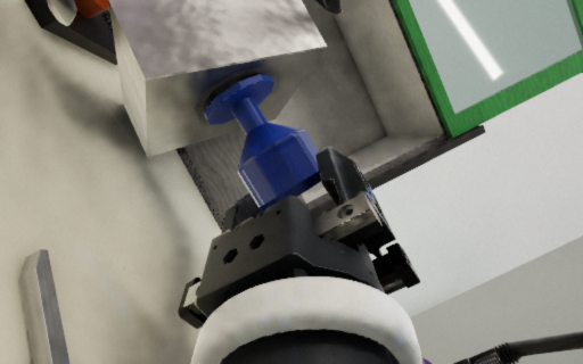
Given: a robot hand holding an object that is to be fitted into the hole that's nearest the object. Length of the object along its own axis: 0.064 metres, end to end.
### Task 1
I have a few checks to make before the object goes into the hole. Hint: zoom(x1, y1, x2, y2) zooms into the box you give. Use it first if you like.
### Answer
zoom(90, 0, 360, 270)
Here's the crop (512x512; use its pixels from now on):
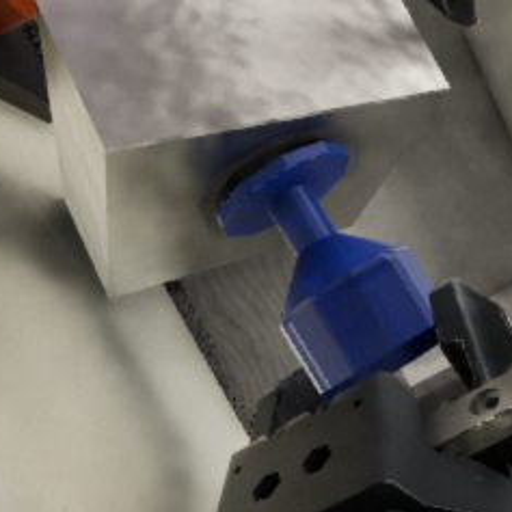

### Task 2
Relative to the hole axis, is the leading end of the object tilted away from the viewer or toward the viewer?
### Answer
toward

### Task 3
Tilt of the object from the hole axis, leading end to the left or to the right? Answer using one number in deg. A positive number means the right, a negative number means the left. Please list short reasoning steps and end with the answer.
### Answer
Leading end at (280,186)
50 mm back along its center line: (368,329)
If it were straight, that would be at (355,334)
The difference has a component of 14.4 px to the right
At about 3.42 px/mm, that's 14.4 / 3.42 = 4.2 mm
Its back end leans asin(4.2 / 50) = 5° that way, so its leading end points to the left
Answer: -5

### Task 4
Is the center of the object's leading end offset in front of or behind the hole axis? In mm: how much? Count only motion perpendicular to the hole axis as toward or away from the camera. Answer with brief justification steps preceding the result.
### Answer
Leading end at (280,186), hole at (281,184)
Gap along the axis ≈ 4.6 mm
Pushed straight in, it lands at (274,173)
Its miss has a component of 12.7 px toward the viewer
Scale that way ≈ 1.46 px/mm
Offset = 12.7 / 1.46 = 8.7 mm
Answer: in front, 8.7 mm
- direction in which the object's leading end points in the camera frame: [-0.52, -0.85, 0.00]
